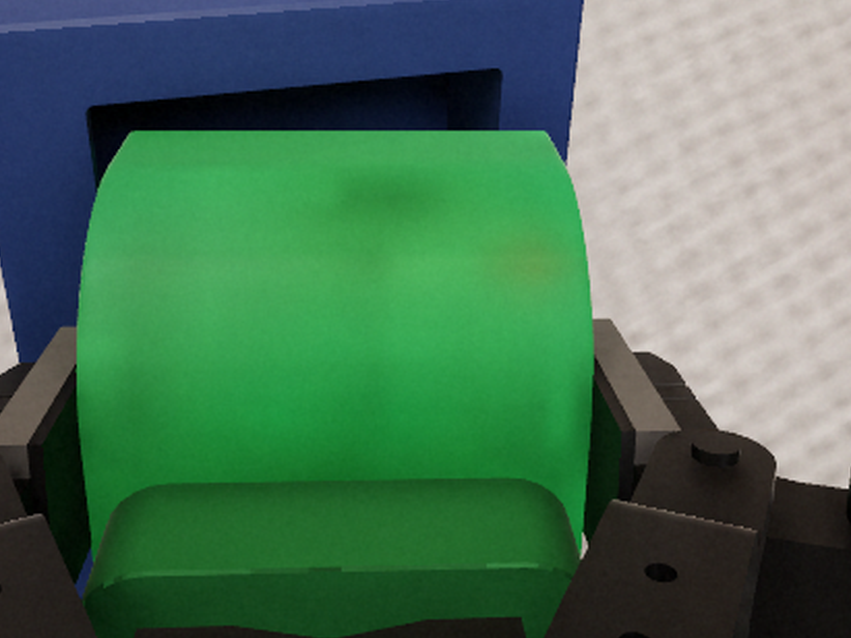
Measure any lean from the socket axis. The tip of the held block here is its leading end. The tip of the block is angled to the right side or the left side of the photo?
It is angled to the right side.
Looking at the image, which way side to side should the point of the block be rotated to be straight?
Left
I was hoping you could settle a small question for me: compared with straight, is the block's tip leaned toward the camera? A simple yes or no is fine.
No
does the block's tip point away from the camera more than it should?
yes
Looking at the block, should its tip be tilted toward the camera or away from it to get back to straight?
toward
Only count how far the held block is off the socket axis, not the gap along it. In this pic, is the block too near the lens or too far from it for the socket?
Too far
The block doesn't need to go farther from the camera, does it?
No, it doesn't.
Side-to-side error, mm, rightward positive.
2 mm
